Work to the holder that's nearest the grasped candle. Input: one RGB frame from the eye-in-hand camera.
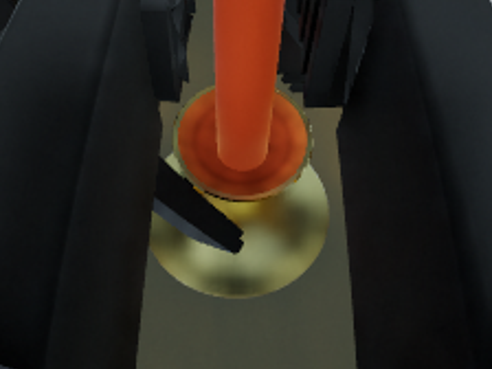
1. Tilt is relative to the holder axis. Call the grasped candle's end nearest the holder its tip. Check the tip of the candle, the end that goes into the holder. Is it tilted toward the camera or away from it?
Toward the camera
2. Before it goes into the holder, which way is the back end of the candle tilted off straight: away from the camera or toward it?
The back end is tilted 3° away from the camera.
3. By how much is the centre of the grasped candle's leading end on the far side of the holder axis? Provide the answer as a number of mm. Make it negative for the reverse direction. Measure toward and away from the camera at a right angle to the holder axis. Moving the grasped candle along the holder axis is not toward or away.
-5.7
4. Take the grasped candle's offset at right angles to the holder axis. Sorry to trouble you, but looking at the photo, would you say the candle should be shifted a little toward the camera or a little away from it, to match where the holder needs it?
away
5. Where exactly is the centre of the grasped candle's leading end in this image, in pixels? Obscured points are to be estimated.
[242, 151]
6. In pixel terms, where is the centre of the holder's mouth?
[242, 136]
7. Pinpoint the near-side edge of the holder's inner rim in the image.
[237, 192]
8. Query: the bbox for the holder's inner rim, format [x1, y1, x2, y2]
[180, 85, 304, 192]
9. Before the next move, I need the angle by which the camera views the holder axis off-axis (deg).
25°
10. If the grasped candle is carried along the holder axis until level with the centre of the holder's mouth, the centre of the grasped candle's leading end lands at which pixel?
[241, 157]
